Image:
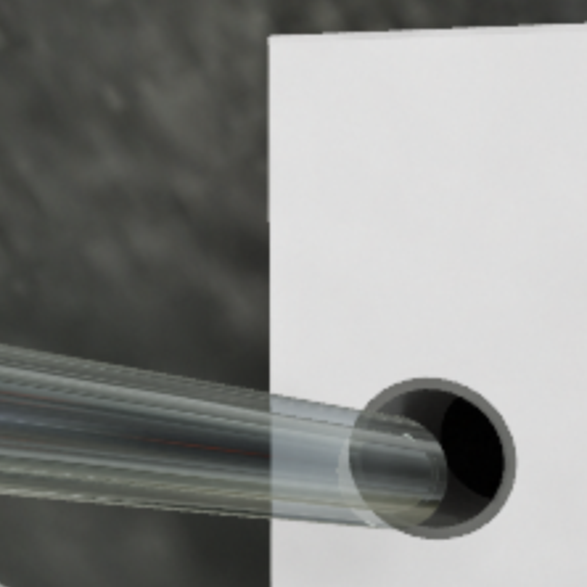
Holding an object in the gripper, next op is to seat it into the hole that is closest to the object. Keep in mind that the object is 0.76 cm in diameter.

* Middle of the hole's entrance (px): (431, 458)
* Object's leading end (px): (392, 472)
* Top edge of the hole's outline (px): (429, 388)
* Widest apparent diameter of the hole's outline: 146 px
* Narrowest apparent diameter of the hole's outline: 136 px
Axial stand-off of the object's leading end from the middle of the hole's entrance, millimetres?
Can't tell exactly when looking along the axis: about 0 to 18 mm. A side view would settle it.
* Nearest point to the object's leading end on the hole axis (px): (392, 467)
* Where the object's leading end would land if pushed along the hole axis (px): (431, 462)
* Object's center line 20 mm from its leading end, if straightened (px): (317, 492)
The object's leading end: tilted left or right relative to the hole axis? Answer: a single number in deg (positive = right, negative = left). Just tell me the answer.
10.1
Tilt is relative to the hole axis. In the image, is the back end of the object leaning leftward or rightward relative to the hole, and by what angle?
Leftward, 10.1°
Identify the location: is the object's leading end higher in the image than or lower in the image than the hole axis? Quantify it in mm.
Lower, 0.3 mm
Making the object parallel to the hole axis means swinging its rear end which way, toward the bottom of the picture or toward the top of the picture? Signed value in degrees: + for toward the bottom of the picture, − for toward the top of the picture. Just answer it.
6.0
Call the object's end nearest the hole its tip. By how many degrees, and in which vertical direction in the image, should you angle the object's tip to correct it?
6.0° up
